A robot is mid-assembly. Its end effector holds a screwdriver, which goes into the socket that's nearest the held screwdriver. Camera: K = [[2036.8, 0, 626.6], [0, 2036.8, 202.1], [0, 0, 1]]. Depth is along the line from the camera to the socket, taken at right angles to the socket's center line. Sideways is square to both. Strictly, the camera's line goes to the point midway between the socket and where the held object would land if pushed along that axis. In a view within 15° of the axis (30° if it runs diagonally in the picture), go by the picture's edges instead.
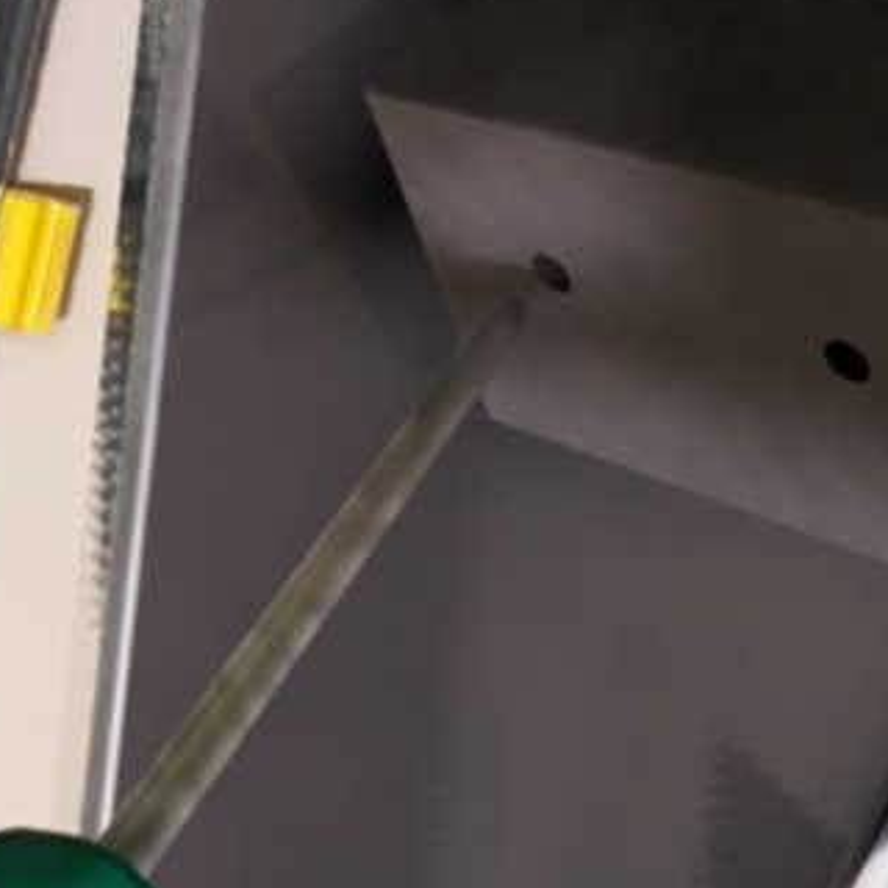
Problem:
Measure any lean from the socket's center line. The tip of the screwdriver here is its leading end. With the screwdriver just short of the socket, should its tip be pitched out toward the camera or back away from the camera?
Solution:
Out toward the camera
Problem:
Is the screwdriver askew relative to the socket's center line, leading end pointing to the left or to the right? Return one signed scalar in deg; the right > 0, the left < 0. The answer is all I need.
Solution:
-5.3
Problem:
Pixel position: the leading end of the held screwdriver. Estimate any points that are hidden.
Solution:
[514, 308]
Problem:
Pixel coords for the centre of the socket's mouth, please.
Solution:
[551, 273]
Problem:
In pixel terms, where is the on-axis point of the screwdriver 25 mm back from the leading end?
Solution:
[437, 417]
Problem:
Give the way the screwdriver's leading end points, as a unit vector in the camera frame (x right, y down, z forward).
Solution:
[0.27, -0.40, 0.88]
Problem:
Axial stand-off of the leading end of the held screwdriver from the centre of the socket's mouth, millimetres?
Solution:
6.8 mm
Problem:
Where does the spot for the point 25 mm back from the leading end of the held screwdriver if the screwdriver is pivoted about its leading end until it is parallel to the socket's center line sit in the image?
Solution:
[370, 453]
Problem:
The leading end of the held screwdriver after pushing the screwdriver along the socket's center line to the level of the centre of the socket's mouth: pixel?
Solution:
[550, 272]
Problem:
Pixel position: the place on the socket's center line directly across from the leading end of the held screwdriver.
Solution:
[515, 309]
